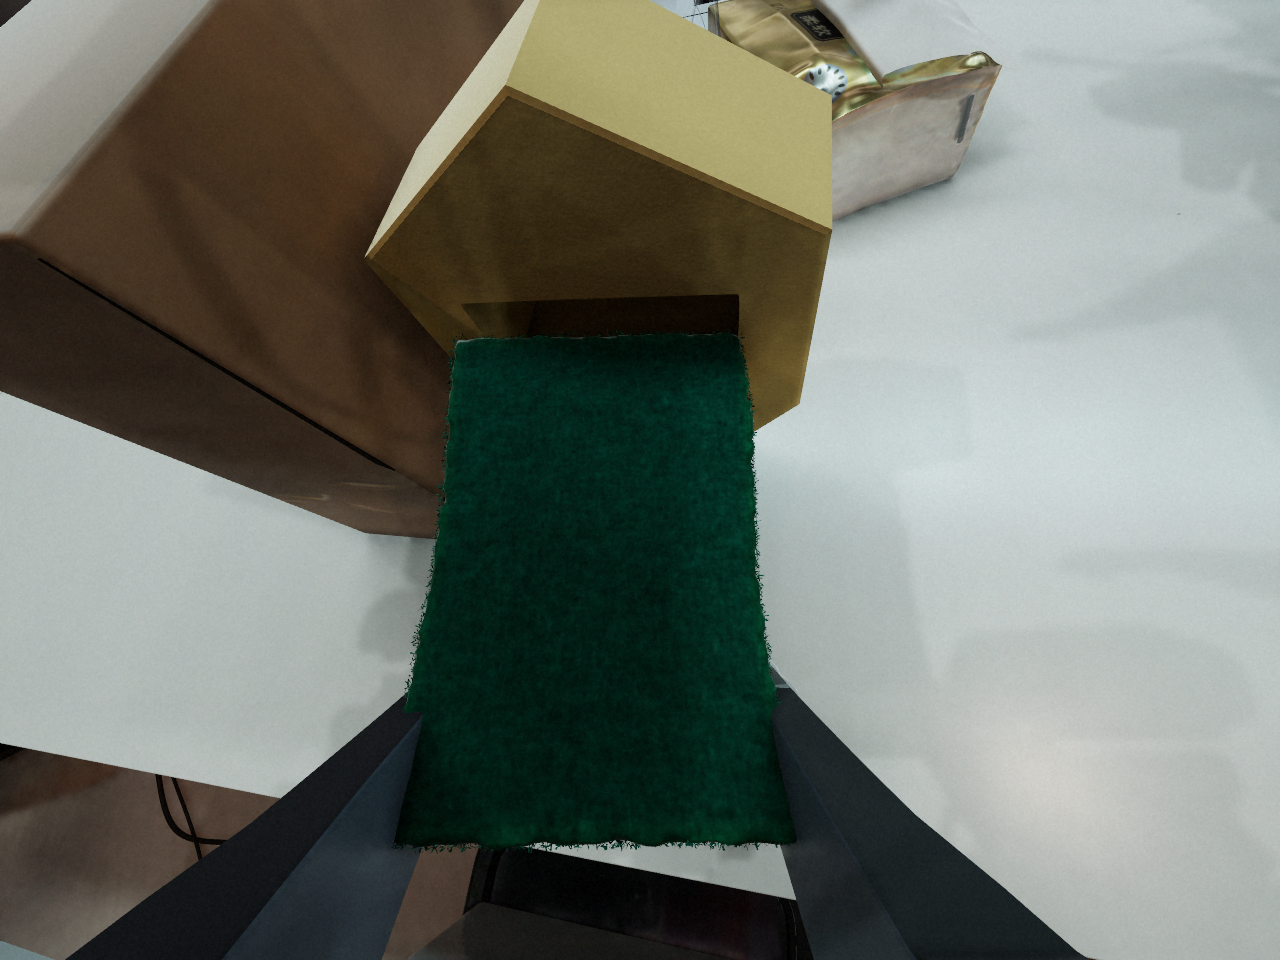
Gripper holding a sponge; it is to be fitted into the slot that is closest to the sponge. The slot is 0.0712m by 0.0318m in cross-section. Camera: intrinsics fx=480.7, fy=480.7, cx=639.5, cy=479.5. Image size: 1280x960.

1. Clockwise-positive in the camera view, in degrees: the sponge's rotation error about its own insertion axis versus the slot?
11°
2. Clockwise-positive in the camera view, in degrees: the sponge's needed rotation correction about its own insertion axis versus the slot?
-11°
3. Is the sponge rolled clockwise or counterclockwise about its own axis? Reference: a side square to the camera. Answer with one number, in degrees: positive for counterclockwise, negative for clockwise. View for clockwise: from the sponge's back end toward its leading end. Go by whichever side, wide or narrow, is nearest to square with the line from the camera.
6
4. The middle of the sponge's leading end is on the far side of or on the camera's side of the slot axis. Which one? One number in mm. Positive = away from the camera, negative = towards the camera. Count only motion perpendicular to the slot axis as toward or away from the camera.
-0.1
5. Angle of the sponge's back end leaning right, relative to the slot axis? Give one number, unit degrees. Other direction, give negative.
9
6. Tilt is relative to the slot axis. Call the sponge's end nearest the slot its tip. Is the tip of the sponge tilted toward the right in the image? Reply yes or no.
no
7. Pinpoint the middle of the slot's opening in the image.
(606, 341)
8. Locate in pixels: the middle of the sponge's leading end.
(602, 365)
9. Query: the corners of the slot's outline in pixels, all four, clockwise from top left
(459, 303), (738, 293), (739, 376), (512, 375)
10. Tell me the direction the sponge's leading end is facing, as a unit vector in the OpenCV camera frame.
[-0.01, -0.93, 0.37]
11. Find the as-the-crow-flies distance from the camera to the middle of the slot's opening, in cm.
13.6 cm
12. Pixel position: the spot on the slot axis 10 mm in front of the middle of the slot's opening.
(599, 372)
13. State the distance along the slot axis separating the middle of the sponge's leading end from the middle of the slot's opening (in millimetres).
7.7 mm
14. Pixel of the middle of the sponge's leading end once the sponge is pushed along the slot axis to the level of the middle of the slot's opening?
(607, 341)
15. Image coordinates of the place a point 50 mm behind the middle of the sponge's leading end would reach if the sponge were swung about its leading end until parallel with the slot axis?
(564, 548)
